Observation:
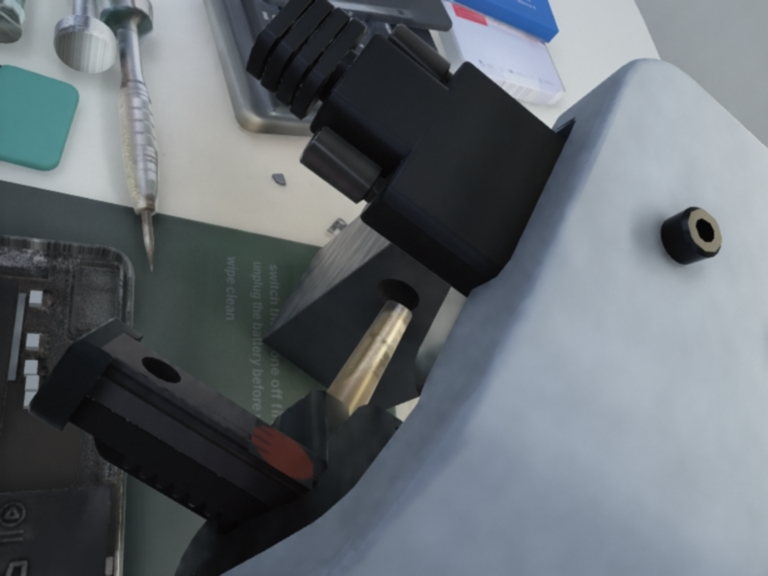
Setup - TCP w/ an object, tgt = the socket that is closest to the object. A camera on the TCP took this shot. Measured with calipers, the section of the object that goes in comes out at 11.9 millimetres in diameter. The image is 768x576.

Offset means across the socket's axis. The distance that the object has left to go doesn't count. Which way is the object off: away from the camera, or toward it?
away
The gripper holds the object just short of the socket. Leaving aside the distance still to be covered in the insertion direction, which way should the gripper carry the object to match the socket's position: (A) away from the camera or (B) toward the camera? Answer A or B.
B
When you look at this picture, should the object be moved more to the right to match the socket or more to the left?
left
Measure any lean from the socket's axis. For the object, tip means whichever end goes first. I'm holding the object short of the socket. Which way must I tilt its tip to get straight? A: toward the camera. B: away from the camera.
B
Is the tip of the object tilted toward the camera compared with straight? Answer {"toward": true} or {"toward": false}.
{"toward": true}
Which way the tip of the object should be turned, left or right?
It should be turned to the left.
